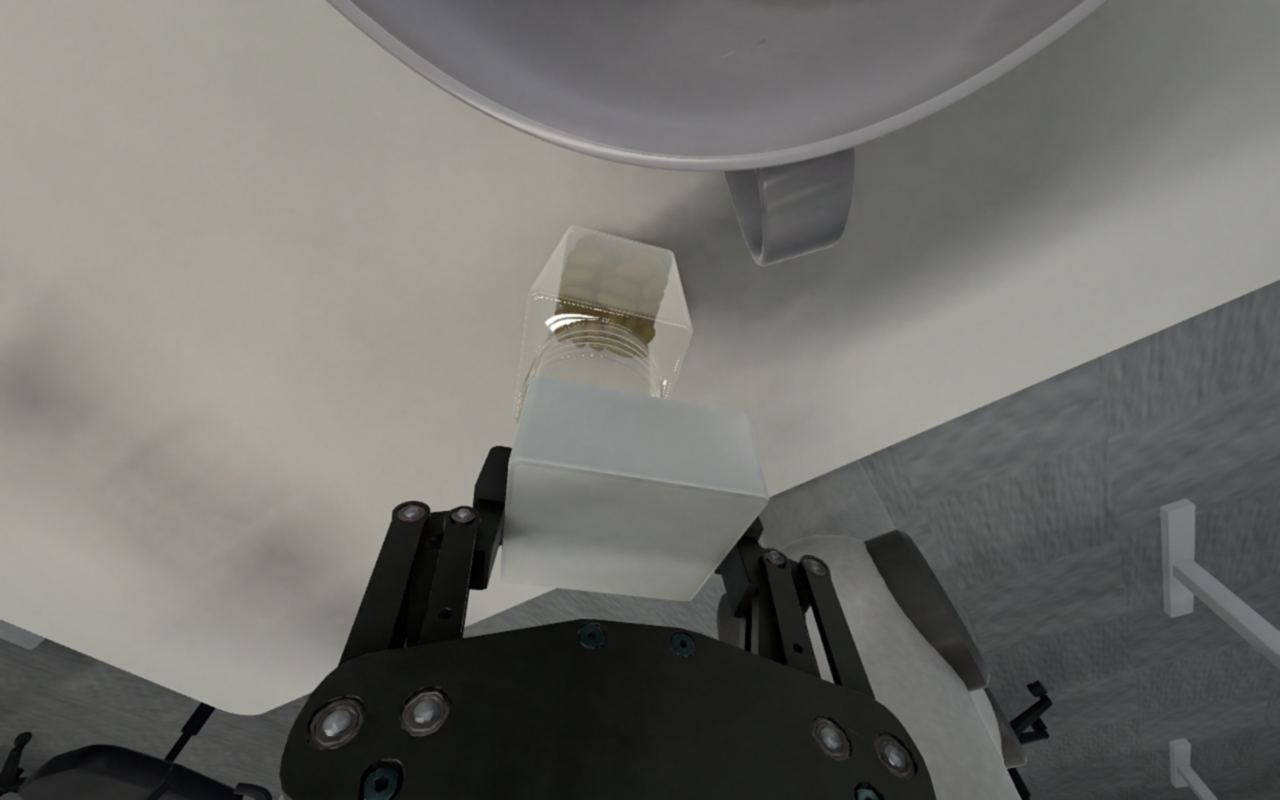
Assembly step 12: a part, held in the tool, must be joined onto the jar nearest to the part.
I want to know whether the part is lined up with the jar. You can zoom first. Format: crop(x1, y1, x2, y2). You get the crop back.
crop(470, 240, 860, 630)
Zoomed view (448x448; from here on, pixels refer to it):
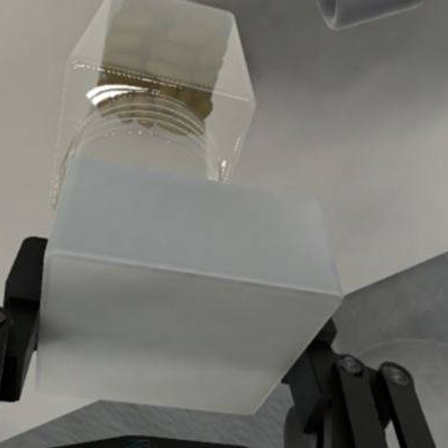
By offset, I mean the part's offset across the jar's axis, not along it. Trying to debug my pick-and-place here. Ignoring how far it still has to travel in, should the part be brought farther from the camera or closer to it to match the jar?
Closer
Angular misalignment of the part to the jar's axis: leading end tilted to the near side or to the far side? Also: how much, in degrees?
Near side, 11°
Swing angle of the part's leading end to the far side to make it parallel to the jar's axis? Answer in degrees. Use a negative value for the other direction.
11
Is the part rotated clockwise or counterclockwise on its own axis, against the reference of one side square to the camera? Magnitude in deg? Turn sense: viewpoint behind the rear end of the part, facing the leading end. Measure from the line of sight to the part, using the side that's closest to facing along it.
Clockwise, 11°
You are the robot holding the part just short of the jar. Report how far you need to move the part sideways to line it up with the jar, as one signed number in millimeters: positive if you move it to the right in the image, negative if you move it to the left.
-11 mm
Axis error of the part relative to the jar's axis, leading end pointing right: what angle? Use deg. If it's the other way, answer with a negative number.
-1
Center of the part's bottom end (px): (174, 257)
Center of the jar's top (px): (139, 202)
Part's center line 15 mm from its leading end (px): (172, 308)
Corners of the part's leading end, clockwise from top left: (69, 153), (325, 200), (246, 330), (52, 303)
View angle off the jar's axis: 36°
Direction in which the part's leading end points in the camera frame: [0.00, -0.69, 0.72]
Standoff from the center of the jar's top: 19 mm
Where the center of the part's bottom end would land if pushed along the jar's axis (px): (176, 213)
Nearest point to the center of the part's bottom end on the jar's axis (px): (132, 246)
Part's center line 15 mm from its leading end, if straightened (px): (171, 300)
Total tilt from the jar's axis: 11°
